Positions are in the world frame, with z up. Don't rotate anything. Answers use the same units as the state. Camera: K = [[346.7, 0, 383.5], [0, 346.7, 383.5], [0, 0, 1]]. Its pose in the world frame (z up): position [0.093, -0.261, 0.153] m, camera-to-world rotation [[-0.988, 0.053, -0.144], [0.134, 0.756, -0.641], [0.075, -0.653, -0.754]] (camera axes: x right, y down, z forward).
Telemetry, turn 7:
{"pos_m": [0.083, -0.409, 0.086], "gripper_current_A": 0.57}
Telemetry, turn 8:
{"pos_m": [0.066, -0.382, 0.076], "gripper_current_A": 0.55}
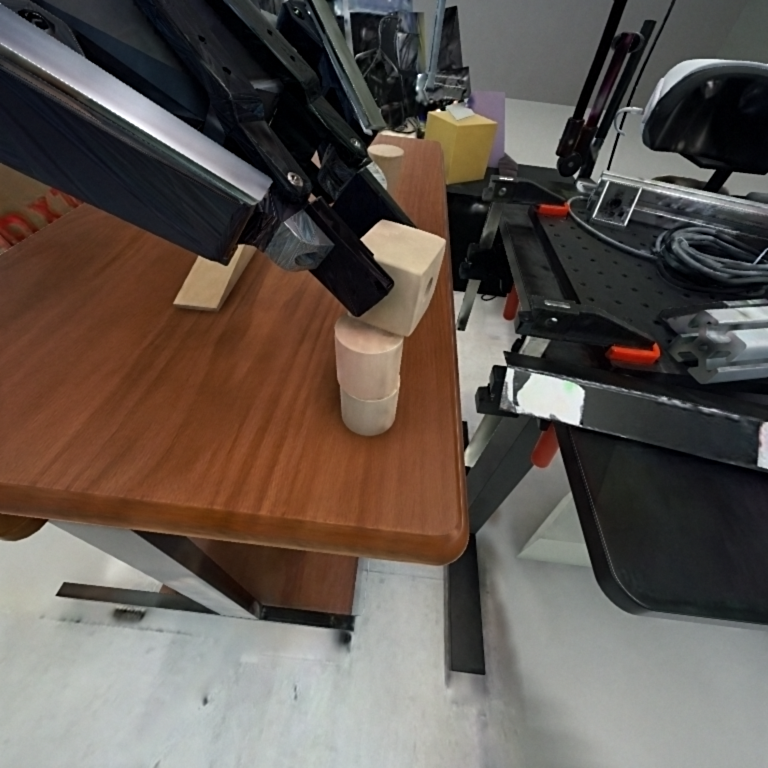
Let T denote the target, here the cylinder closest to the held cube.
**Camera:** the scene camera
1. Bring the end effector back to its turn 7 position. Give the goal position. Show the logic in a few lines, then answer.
Now at [0.066, -0.382, 0.076]
Move by [0.017, -0.027, 0.010]
x: 0.066 + 0.017 = 0.083
y: -0.382 - 0.027 = -0.409
z: 0.076 + 0.010 = 0.086
So: [0.083, -0.409, 0.086]
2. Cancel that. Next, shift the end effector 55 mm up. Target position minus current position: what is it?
[0.000, 0.000, 0.055]
